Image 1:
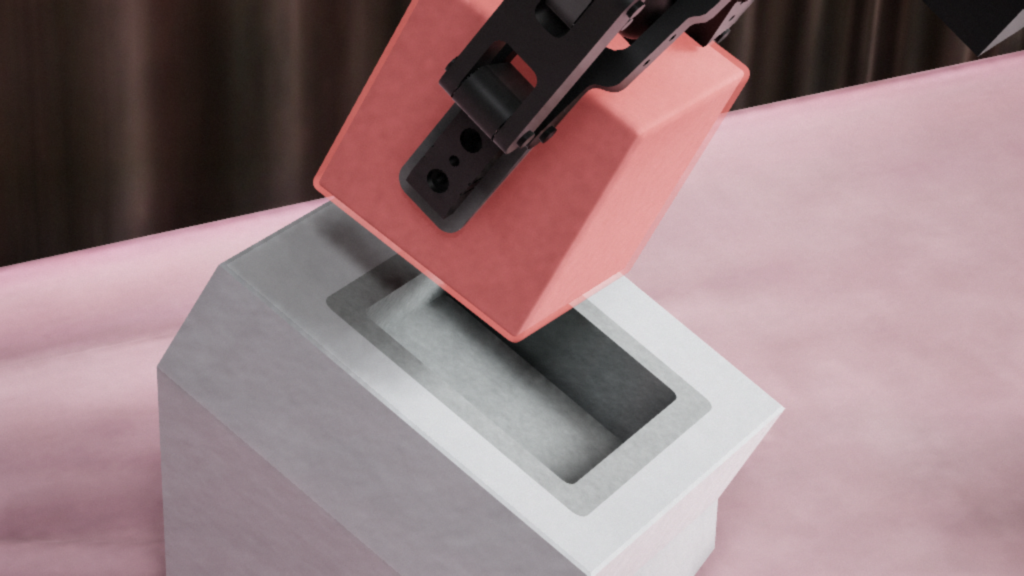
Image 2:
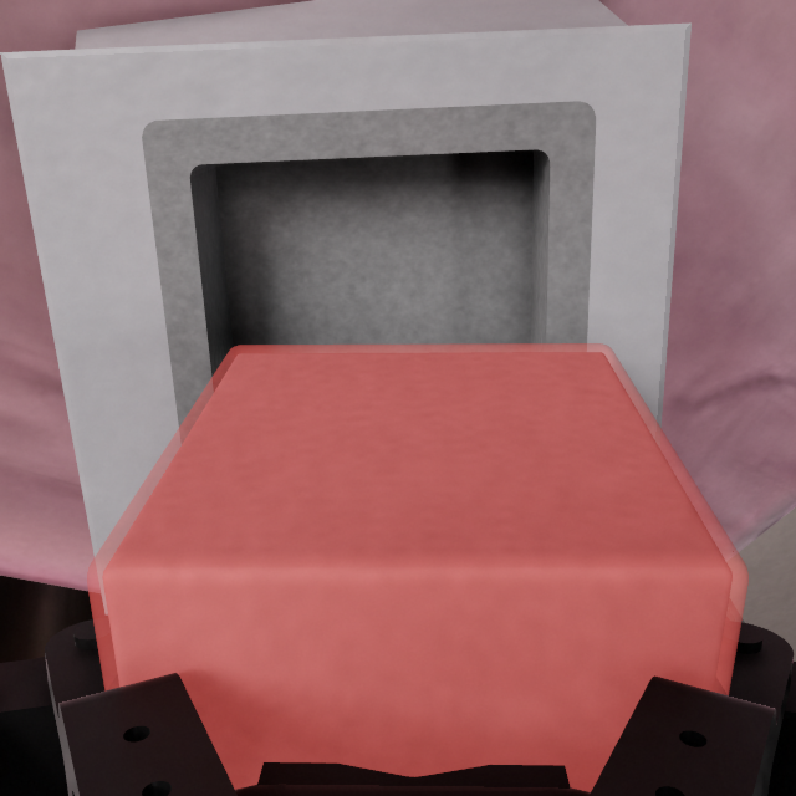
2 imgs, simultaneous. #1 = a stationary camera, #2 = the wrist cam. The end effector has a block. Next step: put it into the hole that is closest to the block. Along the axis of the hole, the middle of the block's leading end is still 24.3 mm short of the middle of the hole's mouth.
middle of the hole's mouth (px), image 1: (525, 355)
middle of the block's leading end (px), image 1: (473, 230)
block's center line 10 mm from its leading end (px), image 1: (489, 202)
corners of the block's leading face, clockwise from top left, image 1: (307, 184), (434, 122), (631, 274), (514, 347)
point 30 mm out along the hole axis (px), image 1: (579, 275)
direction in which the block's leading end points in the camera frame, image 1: [-0.45, 0.75, 0.48]
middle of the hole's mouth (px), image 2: (375, 333)
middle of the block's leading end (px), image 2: (418, 509)
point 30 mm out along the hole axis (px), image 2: (369, 378)
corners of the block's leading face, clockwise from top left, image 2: (226, 340), (613, 340), (582, 653), (255, 650)
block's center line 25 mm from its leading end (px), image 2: (417, 585)
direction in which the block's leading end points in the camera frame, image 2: [0.03, -0.39, 0.92]
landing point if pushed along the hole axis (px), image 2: (417, 458)
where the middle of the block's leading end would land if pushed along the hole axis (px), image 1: (430, 295)

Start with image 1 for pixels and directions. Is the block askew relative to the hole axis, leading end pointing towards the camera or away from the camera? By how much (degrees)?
1 degree towards

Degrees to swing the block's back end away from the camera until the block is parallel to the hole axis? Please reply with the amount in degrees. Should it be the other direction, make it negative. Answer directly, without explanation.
-1

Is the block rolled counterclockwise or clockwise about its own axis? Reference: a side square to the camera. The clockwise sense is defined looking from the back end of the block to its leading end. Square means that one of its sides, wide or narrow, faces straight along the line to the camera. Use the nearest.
clockwise

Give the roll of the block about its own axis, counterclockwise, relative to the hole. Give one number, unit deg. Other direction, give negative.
-2

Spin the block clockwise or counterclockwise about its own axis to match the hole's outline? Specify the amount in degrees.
2 degrees counterclockwise

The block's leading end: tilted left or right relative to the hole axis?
right

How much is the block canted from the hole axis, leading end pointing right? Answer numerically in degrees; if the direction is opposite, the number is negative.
+3

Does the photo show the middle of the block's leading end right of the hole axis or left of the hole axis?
left

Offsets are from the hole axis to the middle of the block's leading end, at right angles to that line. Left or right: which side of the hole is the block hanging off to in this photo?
left

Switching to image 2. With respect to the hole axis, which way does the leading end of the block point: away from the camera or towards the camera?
towards

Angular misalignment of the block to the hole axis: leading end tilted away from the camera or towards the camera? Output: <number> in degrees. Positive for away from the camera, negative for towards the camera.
-3
